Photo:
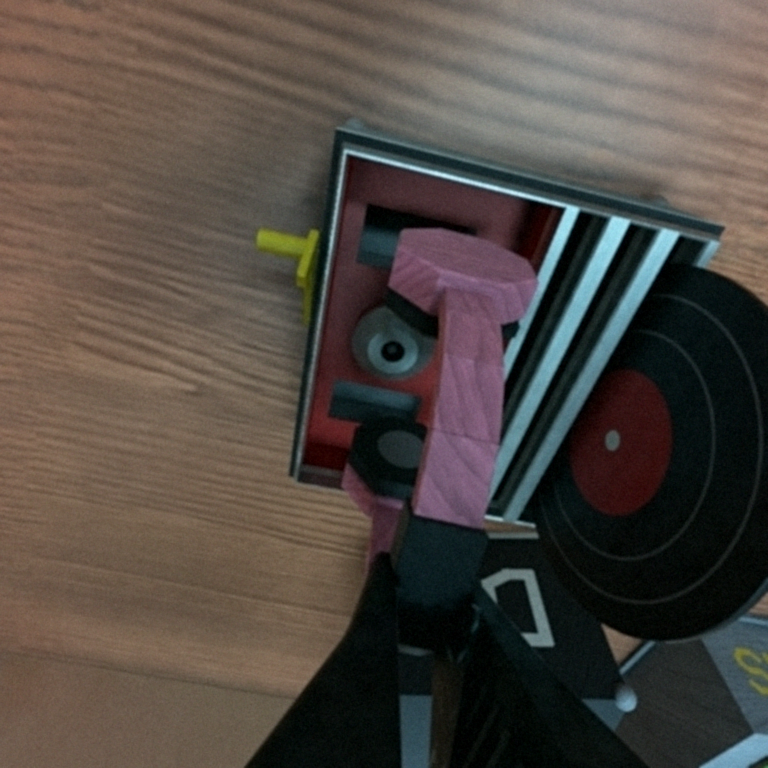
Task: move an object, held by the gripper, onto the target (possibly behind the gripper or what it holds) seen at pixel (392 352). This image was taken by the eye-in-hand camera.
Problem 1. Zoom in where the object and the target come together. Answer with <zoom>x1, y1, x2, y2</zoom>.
<zoom>270, 160, 680, 570</zoom>
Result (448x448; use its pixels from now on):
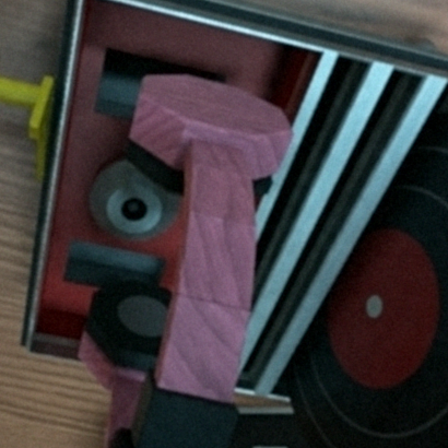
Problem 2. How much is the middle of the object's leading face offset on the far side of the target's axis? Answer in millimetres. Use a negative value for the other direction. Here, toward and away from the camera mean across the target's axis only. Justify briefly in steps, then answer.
Leading end at (168, 218), target at (134, 209)
Gap along the axis ≈ 7.7 mm
Pushed straight on, it lands at (167, 209)
Its miss has a component of 0.1 px nearer to the camera
Scale that way ≈ 2.19 px/mm
Offset = 0.1 / 2.19 = 0.0 mm
Answer: 0.0
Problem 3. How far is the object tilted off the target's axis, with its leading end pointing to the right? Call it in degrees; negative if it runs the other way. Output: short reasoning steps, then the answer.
Leading end at (168, 218)
50 mm back along its center line: (165, 302)
If it were straight, that would be at (174, 298)
The difference has a component of 9.4 px to the left
At about 3.33 px/mm, that's 9.4 / 3.33 = 2.8 mm
Its tail end leans asin(2.8 / 50) = 3° that way, so its leading end points to the right
Answer: 3
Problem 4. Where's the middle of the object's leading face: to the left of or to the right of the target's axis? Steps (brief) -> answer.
Leading end at (168, 218), target at (134, 209)
Gap along the axis ≈ 7.7 mm
Pushed straight on, it lands at (167, 209)
Its miss has a component of 33.3 px to the right
Scale that way ≈ 2.48 px/mm
Offset = 33.3 / 2.48 = 13.4 mm
Answer: right
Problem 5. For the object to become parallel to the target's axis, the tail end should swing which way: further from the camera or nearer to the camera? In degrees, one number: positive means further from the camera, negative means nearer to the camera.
-2
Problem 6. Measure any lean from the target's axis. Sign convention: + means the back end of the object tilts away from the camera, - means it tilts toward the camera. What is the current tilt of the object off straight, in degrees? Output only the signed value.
+2
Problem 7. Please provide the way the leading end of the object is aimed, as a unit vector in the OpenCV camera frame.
[0.09, -0.56, 0.82]
